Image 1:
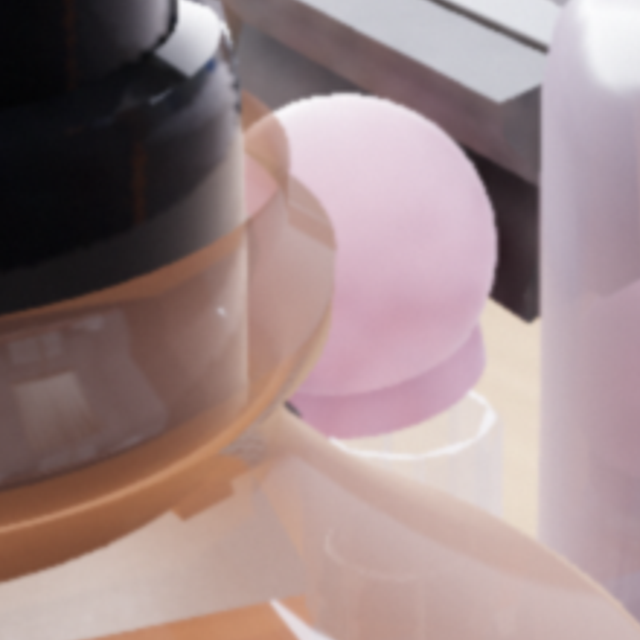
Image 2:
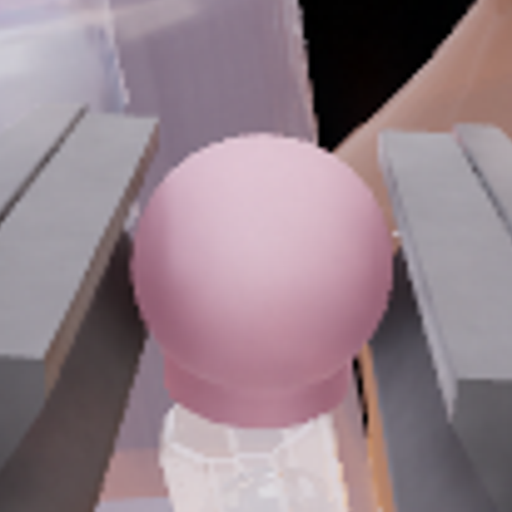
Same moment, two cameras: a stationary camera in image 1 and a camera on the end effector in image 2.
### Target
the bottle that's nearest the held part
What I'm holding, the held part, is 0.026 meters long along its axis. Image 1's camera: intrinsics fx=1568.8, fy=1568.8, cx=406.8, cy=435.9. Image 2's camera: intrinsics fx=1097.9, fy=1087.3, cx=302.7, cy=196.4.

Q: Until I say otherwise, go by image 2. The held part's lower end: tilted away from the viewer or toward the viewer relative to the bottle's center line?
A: Away
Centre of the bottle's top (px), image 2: (244, 412)
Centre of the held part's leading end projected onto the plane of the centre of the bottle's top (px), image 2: (264, 409)
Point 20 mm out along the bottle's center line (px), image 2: (206, 242)
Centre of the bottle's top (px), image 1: (400, 415)
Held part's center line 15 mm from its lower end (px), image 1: (339, 227)
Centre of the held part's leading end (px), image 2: (256, 375)
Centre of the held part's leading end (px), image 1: (380, 378)
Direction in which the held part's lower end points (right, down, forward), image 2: [-0.06, 0.91, 0.41]

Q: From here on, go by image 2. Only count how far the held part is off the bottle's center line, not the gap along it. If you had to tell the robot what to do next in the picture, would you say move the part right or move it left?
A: I'd say move it left.

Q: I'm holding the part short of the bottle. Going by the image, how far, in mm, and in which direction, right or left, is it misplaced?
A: 2.1 mm, right

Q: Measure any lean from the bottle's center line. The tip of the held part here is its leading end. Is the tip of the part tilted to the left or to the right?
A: The tip is tilted to the left.

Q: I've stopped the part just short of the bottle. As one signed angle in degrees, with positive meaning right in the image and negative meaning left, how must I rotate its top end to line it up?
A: -13°
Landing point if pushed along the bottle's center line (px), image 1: (381, 421)
